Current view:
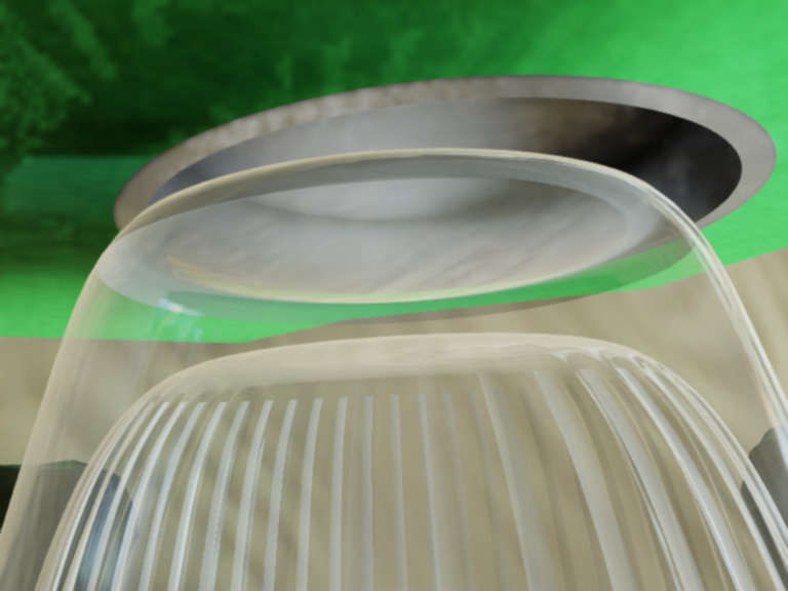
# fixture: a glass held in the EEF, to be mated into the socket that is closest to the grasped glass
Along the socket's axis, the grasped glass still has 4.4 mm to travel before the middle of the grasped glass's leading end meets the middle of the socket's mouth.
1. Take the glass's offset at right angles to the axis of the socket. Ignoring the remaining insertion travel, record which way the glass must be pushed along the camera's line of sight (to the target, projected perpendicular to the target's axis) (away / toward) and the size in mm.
Away, 8.2 mm

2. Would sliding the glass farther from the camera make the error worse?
No

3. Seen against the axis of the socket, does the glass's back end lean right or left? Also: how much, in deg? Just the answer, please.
left, 1°

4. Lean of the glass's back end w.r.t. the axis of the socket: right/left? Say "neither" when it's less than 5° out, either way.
neither

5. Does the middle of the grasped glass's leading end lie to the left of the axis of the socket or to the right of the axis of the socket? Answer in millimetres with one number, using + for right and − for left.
-4.4

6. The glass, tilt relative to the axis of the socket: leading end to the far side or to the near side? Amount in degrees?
far side, 1°
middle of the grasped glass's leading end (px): [396, 258]
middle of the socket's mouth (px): [434, 236]
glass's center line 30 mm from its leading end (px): [413, 557]
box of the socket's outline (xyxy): [145, 99, 741, 290]
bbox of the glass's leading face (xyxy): [108, 140, 680, 305]
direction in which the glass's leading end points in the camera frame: [-0.05, -0.98, 0.19]
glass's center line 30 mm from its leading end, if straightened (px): [416, 556]
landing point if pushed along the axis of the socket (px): [394, 218]
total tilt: 1°
